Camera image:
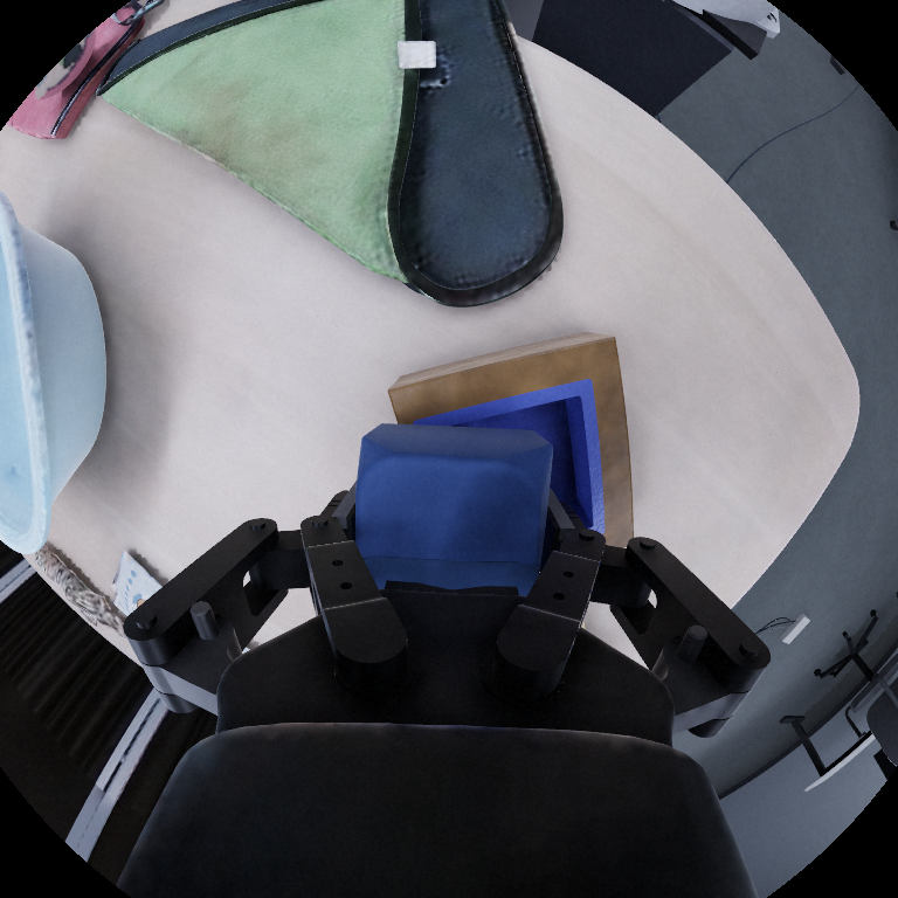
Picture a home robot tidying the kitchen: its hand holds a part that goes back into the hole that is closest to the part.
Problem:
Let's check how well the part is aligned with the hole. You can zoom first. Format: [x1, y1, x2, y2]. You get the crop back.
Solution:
[180, 210, 710, 740]
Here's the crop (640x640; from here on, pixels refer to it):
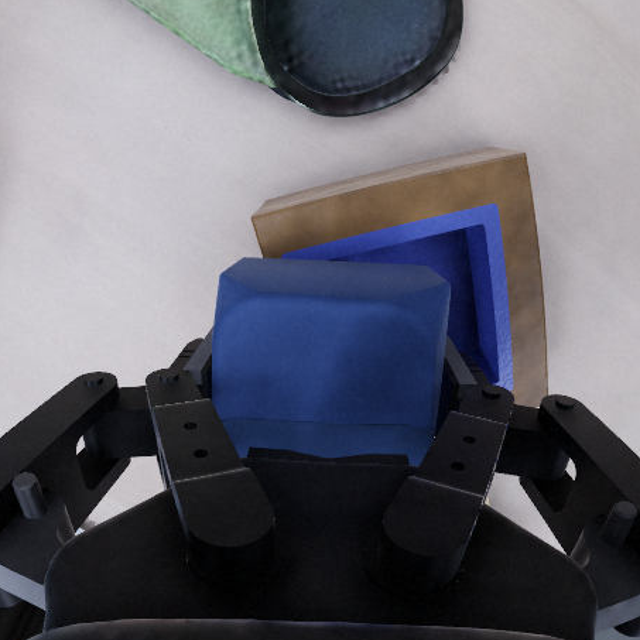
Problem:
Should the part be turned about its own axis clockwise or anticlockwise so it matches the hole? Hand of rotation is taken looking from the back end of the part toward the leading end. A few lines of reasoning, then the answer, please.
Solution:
Across its leading end, its midline runs from (241, 348) to (419, 355)
Matched to the hole, that would run from (245, 372) to (418, 330)
So it's rolled about 17° clockwise
Answer: Anticlockwise
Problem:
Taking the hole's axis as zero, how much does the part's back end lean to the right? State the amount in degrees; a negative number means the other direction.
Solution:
2
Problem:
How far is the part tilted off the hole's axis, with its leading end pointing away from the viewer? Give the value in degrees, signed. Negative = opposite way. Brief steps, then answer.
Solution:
Leading end at (330, 352)
50 mm back along its center line: (329, 418)
If it were straight, that would be at (327, 441)
The difference has a component of 21.8 px toward the viewer
At about 3.04 px/mm, that's 21.8 / 3.04 = 7.2 mm
Its back end leans asin(7.2 / 50) = 8° that way, so its leading end points away from the viewer
Answer: 8
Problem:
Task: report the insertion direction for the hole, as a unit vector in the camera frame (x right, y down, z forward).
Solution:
[0.03, -0.34, 0.94]
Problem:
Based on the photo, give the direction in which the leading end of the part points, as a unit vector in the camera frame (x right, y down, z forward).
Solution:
[0.02, -0.20, 0.98]
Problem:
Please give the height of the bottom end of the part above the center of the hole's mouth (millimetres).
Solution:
8.0 mm
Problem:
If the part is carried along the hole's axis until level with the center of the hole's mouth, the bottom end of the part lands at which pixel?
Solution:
(331, 342)
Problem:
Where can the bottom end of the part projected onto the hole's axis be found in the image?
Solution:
(415, 340)
